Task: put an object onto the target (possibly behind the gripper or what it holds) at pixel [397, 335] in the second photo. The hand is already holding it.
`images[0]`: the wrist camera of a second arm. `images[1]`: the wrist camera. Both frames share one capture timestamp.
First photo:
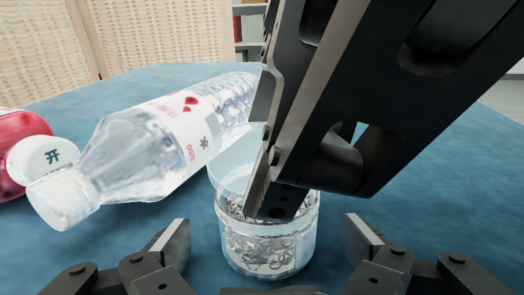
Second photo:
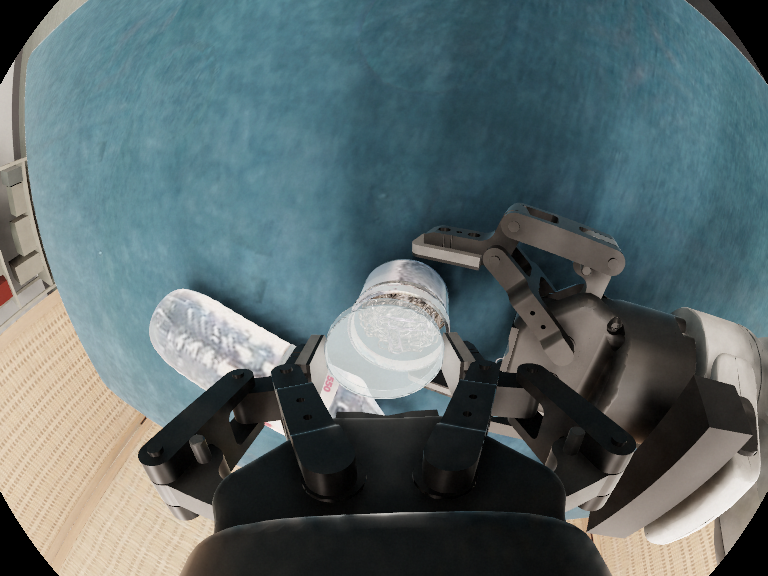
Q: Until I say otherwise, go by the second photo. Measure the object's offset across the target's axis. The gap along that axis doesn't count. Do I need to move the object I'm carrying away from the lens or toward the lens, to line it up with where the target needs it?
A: I need to move it toward the lens.
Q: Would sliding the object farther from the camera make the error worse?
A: Yes
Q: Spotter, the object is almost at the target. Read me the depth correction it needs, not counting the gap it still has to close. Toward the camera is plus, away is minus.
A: +1.7 mm
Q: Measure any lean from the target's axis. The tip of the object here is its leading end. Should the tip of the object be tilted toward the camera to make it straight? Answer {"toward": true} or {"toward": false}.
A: {"toward": true}
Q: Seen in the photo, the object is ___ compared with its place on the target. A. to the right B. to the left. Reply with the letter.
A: B
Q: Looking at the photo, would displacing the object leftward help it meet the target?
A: No
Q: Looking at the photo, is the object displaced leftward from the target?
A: Yes
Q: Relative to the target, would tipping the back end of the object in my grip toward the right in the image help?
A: No
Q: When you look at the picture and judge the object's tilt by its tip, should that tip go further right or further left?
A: The tip should go further right.
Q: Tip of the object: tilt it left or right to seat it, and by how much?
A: Right by 10°
